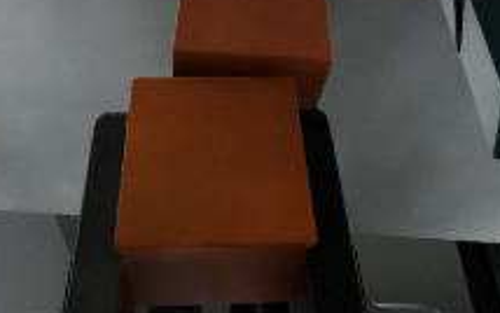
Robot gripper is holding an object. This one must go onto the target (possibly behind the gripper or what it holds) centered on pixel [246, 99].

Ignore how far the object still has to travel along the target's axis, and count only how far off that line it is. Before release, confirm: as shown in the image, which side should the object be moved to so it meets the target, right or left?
Right
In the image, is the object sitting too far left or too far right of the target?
Left
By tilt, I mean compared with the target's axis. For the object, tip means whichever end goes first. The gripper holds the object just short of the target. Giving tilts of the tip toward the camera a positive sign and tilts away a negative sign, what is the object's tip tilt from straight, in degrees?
-2°
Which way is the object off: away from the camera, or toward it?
away
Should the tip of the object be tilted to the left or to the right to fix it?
The tip should be tilted to the right.
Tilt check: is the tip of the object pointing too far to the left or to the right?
left
